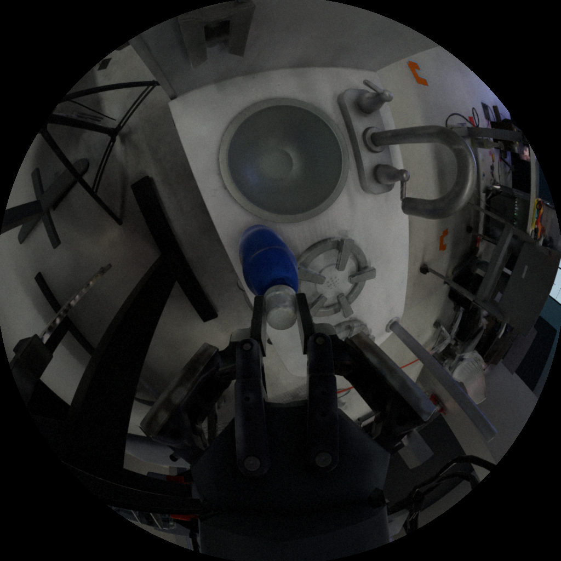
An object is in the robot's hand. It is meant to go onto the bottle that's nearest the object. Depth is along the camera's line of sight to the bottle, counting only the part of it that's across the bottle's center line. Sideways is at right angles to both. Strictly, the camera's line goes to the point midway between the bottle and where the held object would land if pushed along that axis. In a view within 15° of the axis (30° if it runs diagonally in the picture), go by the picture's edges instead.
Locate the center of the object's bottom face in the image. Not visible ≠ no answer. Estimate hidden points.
(280, 299)
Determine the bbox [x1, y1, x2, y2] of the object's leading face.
[263, 284, 297, 312]
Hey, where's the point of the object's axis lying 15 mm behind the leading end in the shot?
(281, 311)
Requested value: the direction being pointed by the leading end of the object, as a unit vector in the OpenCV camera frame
[-0.05, -0.47, 0.88]
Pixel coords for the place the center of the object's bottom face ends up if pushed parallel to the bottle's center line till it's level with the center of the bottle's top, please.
(277, 293)
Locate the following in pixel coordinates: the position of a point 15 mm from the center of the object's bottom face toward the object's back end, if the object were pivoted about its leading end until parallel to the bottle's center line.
(285, 311)
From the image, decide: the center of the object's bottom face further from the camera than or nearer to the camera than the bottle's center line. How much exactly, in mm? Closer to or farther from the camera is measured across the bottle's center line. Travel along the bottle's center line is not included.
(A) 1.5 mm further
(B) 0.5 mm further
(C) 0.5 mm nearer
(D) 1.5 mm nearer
D
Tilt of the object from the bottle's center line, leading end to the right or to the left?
right
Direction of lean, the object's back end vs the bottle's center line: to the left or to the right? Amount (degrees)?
11° left
